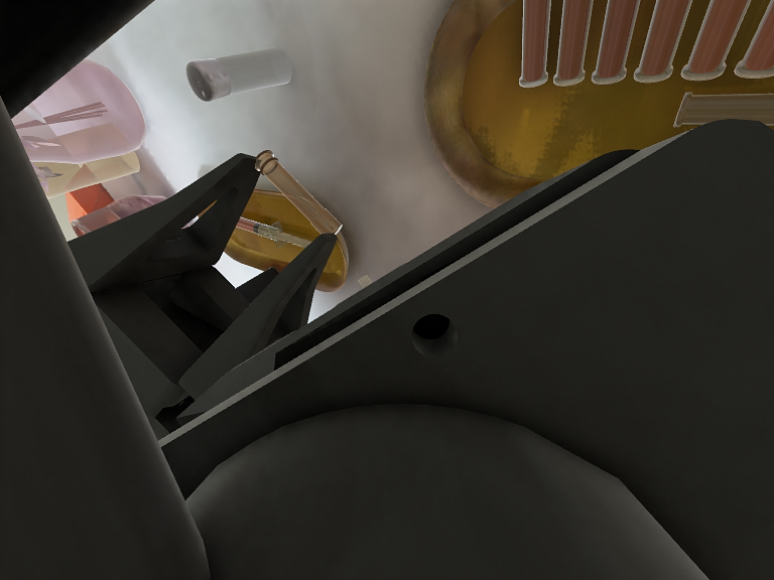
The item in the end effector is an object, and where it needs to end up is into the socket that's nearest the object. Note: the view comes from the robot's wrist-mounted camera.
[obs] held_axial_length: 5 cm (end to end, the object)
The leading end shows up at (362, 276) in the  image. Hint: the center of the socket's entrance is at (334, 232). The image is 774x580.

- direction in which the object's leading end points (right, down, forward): [-0.52, -0.85, -0.09]
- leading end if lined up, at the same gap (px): (372, 267)

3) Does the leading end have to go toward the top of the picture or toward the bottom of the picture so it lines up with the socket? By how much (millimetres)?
up, 5.7 mm

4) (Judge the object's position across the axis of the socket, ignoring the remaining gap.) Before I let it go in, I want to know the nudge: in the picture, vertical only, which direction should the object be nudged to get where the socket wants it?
Up

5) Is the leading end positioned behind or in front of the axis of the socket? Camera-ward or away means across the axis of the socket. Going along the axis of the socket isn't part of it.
in front

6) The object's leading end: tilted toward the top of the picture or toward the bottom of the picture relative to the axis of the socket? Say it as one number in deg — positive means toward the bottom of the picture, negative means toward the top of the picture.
-16

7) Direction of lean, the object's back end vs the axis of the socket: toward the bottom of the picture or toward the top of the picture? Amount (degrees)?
down, 16°
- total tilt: 16°
